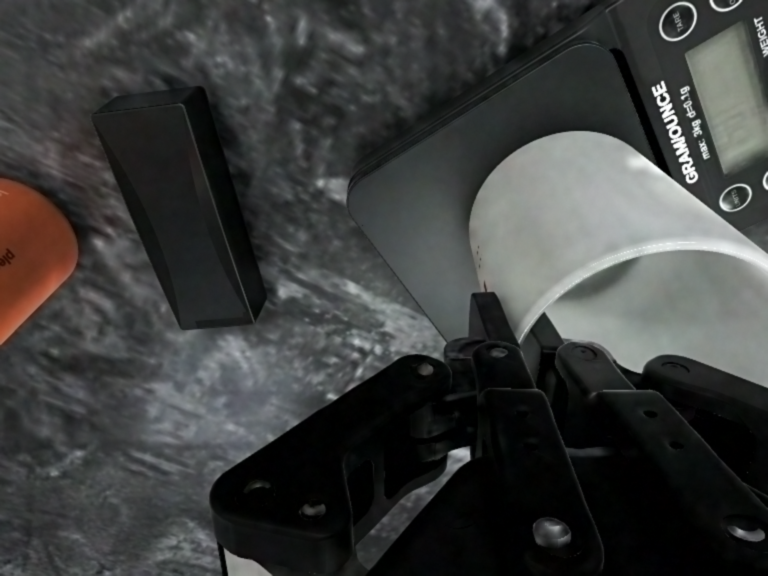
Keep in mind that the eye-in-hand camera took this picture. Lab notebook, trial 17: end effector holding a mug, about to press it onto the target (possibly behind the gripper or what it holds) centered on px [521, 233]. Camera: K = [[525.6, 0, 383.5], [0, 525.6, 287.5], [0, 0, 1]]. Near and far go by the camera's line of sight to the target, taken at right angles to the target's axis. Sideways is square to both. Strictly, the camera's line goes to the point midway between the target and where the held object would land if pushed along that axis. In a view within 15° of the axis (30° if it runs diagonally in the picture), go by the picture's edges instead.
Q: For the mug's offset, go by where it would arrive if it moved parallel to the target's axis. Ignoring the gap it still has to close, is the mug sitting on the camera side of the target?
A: Yes
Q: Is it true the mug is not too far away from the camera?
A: Yes
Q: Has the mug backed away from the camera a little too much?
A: No
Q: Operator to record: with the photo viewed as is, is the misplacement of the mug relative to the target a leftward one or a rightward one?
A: Rightward
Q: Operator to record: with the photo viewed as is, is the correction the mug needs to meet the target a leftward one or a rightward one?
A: Leftward
